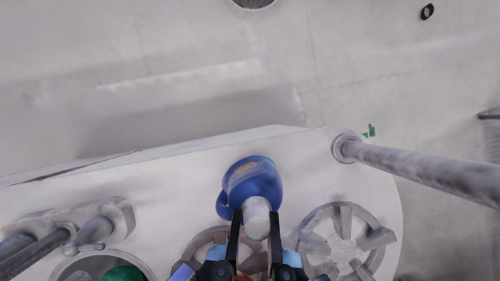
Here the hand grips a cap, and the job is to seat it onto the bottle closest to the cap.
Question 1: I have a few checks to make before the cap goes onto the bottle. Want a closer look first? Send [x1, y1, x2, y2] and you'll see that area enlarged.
[200, 160, 300, 260]
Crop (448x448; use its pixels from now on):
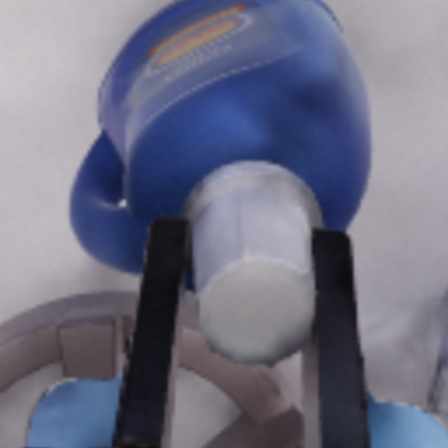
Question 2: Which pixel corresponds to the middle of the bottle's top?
(250, 216)
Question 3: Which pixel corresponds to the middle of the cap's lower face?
(250, 225)
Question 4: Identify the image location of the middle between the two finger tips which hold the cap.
(247, 255)
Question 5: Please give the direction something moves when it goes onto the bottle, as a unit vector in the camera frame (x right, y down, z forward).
[-0.04, -0.10, 0.99]
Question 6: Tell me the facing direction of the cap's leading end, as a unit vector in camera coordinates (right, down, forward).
[-0.02, -0.19, 0.98]
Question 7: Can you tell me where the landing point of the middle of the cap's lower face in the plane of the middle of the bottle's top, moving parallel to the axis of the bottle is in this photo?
(249, 218)
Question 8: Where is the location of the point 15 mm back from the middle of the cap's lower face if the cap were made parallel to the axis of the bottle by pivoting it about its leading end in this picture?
(257, 269)
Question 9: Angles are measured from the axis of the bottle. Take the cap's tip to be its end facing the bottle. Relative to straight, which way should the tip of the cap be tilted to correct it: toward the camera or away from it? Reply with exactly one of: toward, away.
away
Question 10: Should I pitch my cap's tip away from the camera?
Yes.
